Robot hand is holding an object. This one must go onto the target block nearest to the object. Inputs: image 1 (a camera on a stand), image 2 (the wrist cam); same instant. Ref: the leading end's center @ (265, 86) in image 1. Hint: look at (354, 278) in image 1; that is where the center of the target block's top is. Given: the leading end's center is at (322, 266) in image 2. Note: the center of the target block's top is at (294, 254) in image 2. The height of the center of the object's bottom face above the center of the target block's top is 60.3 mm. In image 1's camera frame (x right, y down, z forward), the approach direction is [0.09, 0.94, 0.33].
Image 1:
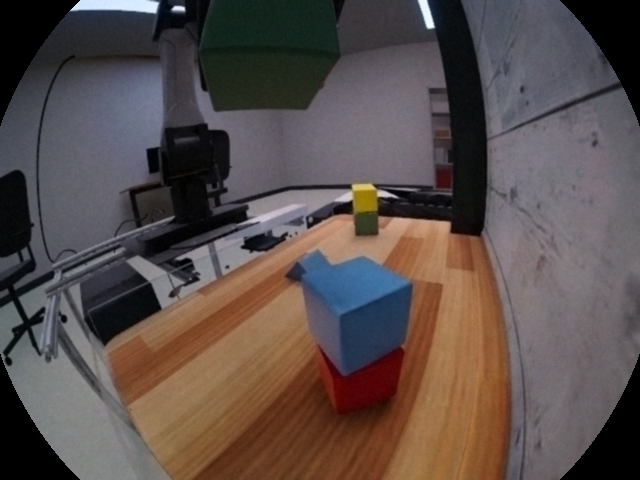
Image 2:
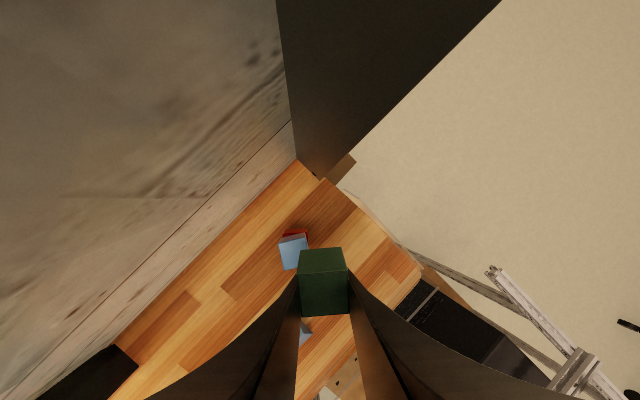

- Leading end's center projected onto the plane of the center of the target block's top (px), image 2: (316, 245)
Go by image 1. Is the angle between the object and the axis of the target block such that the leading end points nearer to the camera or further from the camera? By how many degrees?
Nearer, 13°
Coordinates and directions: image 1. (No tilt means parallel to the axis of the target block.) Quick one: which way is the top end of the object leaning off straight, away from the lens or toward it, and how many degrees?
Away from the lens, 13°
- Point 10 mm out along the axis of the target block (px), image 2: (294, 257)
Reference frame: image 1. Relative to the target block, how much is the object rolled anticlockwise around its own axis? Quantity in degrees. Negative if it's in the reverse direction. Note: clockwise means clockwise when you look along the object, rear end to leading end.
-8
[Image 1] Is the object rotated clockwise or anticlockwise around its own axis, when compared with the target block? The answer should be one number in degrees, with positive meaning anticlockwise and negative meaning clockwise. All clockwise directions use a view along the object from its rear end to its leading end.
-8
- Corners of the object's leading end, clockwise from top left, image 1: (196, 53), (343, 57), (308, 111), (213, 113)
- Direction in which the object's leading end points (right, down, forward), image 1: [0.07, 0.99, 0.11]
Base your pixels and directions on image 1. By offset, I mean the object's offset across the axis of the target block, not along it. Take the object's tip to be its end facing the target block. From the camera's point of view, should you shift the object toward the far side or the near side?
The far side
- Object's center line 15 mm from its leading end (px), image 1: (266, 43)
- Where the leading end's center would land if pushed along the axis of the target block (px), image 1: (294, 304)
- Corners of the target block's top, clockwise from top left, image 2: (277, 243), (305, 236), (311, 264), (283, 271)
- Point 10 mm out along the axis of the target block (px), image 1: (353, 251)
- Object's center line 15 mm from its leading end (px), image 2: (323, 279)
